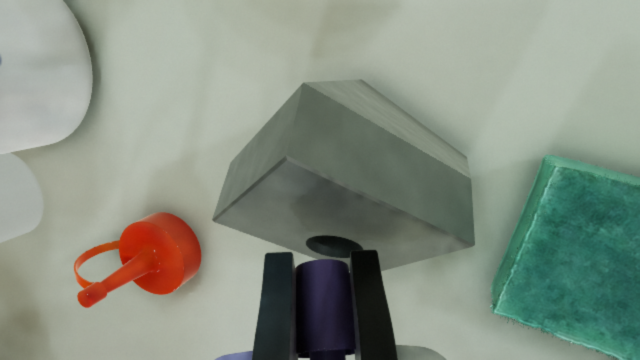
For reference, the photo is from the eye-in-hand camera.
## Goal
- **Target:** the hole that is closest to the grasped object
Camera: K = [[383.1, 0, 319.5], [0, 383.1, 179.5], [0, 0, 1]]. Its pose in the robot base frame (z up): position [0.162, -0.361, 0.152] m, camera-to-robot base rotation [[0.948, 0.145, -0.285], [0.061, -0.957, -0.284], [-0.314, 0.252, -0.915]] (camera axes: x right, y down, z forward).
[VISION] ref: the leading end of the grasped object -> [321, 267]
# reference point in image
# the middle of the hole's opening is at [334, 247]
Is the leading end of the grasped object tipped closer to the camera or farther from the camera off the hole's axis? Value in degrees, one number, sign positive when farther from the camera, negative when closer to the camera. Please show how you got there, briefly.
If it were straight, the grasped object would be seen about 72° from end-on
It's seen about 73° from end-on
Its back end leans 73 - 72 = 1° farther from the camera, so its leading end points closer to the camera
Answer: -1
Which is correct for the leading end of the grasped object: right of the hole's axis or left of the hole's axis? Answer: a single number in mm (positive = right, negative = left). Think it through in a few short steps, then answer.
Leading end at [321, 267], hole at [334, 247]
Gap along the axis ≈ 10.2 mm
Pushed straight in, it lands at [326, 234]
Its miss has a component of 9.5 px left
Scale that way ≈ 3.21 px/mm
Offset = 9.5 / 3.21 = 3.0 mm
Answer: -3.0
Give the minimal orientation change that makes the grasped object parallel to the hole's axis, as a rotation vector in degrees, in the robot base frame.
[-3, -9, -8]
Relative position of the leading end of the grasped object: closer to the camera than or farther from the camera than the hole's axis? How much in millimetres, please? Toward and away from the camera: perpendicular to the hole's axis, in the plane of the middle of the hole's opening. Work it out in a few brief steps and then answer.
Leading end at [321, 267], hole at [334, 247]
Gap along the axis ≈ 10.2 mm
Pushed straight in, it lands at [326, 234]
Its miss has a component of 11.3 px closer to the camera
Scale that way ≈ 1.19 px/mm
Offset = 11.3 / 1.19 = 9.5 mm
Answer: Closer, 9.5 mm
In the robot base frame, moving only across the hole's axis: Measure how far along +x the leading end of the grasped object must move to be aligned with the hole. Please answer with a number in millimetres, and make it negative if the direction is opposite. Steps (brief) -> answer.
Move right ≈ 3.0 mm, along [0.97, -0.06, -0.23]
Move farther from the camera ≈ 9.4 mm, along [-0.20, -0.73, -0.65]
x: 3.0 × 0.97 + 9.4 × -0.2 = 1.0 mm
Answer: 1.0
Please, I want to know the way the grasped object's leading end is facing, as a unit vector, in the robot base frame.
[-0.33, 0.68, -0.65]
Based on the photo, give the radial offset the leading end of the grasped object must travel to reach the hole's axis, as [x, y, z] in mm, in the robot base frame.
[1.0, -7.1, -6.8]
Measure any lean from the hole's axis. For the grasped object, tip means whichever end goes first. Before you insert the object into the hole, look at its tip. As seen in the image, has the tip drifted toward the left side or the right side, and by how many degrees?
The left side, 12 degrees
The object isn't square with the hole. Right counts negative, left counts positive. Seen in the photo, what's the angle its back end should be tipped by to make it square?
12°
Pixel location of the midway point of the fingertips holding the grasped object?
[323, 277]
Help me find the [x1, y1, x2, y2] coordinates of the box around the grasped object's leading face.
[294, 258, 348, 275]
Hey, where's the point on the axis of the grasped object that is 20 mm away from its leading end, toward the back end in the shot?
[326, 341]
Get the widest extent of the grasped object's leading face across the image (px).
54 px
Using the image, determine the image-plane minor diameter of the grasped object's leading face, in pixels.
16 px
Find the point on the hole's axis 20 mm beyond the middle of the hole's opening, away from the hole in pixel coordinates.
[325, 310]
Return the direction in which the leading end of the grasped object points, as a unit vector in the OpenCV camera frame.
[-0.06, -0.86, 0.50]
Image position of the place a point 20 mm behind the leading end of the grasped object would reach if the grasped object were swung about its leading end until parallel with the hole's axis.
[310, 341]
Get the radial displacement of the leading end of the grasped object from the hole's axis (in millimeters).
9.9 mm
